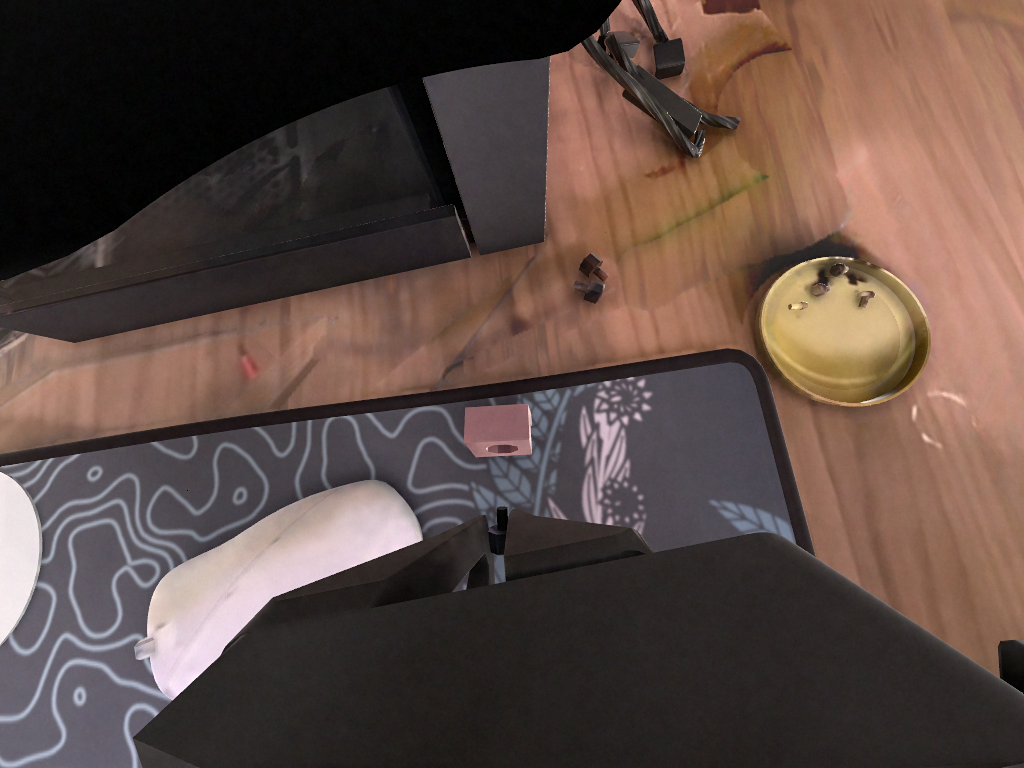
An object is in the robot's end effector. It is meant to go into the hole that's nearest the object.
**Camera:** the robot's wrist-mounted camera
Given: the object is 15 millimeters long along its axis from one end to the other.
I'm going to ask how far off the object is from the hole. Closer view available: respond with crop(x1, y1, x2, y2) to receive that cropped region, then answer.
crop(410, 410, 590, 590)
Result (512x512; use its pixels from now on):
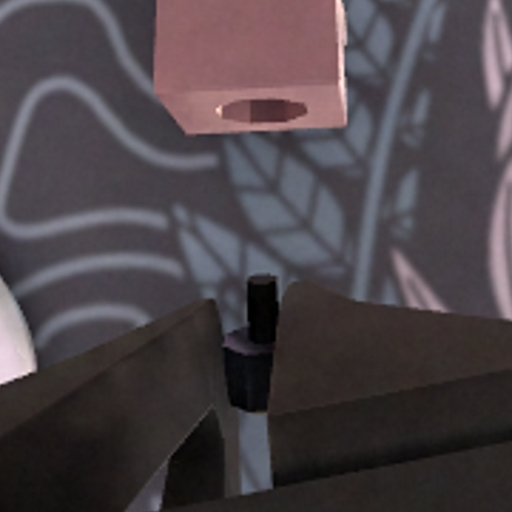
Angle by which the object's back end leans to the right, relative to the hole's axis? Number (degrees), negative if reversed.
1
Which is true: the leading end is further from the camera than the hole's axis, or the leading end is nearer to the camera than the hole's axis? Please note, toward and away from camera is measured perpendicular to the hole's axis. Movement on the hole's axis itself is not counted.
further
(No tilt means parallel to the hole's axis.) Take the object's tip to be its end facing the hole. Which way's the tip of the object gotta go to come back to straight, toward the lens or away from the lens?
Away
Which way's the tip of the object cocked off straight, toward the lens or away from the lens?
Toward
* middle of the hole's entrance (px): (262, 111)
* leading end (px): (262, 278)
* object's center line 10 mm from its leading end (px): (265, 363)
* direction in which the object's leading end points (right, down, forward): [-0.04, -1.00, 0.07]
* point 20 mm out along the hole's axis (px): (265, 285)
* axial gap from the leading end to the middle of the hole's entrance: 18.5 mm
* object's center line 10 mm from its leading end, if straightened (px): (263, 370)
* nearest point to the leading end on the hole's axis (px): (265, 270)
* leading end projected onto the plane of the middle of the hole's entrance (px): (260, 128)
